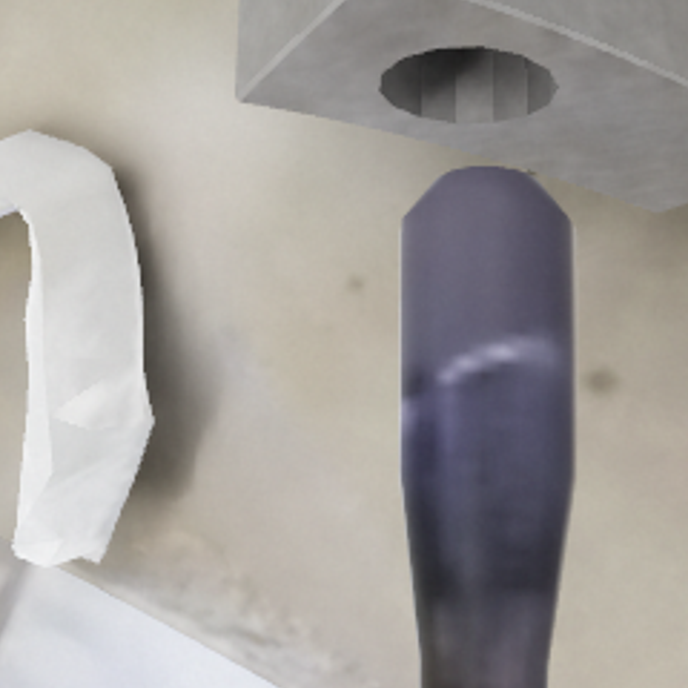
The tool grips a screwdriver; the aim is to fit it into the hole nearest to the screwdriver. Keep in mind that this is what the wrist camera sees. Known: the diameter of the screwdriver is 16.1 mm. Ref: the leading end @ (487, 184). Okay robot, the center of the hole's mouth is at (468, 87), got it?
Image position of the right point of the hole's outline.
(558, 90)

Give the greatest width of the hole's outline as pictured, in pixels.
176 px

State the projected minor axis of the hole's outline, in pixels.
76 px

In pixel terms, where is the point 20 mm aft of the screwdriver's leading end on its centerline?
(487, 382)

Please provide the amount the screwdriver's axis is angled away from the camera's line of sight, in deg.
68°

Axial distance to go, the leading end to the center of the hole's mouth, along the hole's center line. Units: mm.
11.1 mm

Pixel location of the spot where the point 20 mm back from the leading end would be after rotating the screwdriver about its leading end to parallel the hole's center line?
(488, 380)

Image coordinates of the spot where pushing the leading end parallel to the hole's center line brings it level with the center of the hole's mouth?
(486, 87)

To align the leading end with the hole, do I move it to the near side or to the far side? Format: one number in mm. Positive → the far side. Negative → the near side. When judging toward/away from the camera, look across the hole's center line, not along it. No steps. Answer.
+0.2

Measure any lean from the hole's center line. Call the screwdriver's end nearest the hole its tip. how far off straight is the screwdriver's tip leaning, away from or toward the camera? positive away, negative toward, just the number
-2°

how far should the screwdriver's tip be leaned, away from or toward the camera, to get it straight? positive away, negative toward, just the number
+2°

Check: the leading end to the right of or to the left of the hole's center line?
right
